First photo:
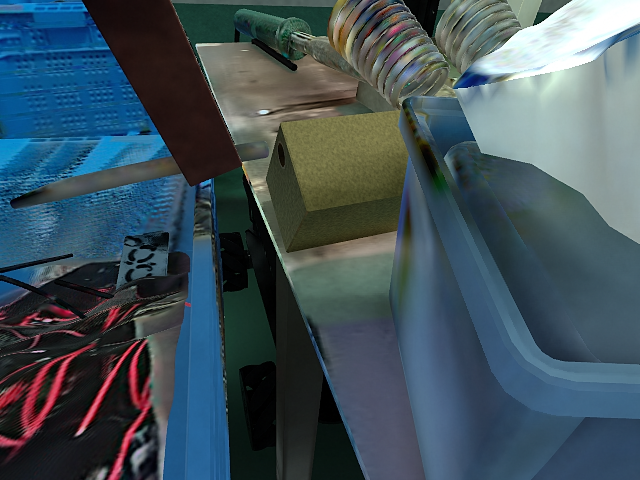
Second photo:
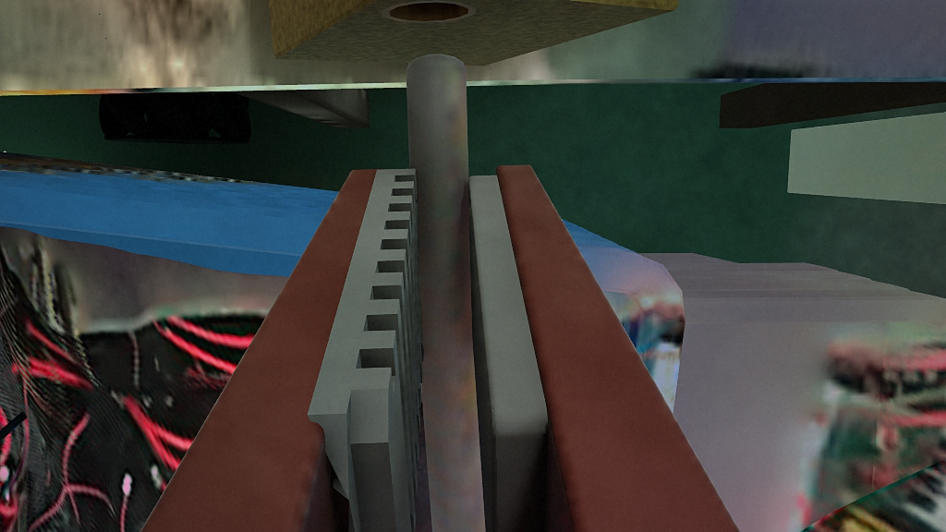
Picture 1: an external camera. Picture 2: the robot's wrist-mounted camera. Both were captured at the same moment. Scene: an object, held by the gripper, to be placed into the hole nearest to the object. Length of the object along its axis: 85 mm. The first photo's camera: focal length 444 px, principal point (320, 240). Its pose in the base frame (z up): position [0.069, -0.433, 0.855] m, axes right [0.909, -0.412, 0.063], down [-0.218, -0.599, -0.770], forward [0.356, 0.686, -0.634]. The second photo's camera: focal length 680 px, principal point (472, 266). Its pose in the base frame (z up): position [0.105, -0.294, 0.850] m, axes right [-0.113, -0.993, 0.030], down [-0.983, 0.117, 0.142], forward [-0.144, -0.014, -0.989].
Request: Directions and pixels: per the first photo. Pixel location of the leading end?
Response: (268, 148)
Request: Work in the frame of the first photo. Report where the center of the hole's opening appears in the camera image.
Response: (281, 155)
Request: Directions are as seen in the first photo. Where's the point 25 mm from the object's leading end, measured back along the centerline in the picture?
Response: (200, 162)
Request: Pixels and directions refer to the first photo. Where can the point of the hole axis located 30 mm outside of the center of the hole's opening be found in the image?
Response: (200, 165)
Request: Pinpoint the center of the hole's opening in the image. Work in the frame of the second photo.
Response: (429, 12)
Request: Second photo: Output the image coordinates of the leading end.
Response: (435, 54)
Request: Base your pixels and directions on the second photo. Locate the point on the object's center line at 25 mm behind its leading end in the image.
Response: (447, 285)
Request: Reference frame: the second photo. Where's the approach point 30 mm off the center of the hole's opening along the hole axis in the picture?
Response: (446, 284)
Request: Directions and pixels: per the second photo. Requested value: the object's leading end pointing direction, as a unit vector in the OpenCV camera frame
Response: [-0.05, -0.97, -0.23]
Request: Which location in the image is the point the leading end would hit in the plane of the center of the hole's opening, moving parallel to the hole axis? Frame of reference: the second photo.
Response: (431, 4)
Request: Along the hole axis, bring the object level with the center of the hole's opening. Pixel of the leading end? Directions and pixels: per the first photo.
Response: (281, 146)
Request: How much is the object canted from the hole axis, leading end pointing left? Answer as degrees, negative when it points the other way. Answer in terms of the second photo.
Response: 0
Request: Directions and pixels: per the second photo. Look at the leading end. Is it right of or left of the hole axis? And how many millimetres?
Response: 0 mm
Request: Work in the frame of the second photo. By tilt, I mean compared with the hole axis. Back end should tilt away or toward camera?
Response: toward
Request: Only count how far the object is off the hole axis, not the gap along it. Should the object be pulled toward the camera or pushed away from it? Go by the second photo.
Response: pushed
